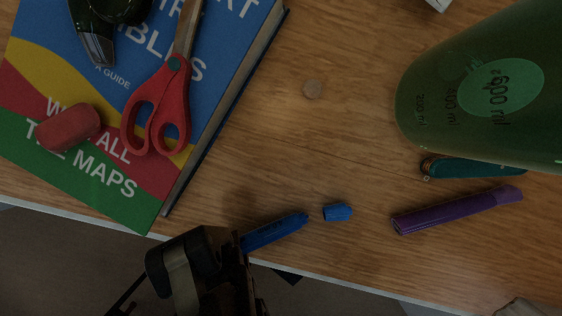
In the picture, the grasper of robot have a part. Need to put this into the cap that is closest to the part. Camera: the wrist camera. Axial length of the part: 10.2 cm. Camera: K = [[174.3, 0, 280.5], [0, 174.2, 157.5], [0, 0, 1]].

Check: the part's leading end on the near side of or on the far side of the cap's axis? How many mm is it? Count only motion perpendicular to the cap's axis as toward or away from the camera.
Can't tell exactly from this view: somewhere between 12.0 mm to the near side and 15.0 mm to the far side. A closer look or another angle would help.
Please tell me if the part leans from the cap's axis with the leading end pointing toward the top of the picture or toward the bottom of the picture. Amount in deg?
15 degrees up
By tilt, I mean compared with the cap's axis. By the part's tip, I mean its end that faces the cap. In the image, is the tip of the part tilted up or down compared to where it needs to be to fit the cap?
up
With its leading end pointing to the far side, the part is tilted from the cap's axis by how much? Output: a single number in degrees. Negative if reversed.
+1
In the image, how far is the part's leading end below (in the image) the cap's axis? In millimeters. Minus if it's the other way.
-0.4
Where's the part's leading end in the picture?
[308, 215]
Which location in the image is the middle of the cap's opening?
[324, 214]
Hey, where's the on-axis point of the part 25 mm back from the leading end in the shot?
[286, 225]
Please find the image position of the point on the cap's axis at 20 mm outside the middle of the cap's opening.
[304, 216]
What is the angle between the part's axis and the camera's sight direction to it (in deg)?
85
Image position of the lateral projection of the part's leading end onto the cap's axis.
[308, 216]
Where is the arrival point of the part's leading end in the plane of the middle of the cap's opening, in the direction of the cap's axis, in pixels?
[323, 213]
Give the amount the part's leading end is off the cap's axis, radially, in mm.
2.3
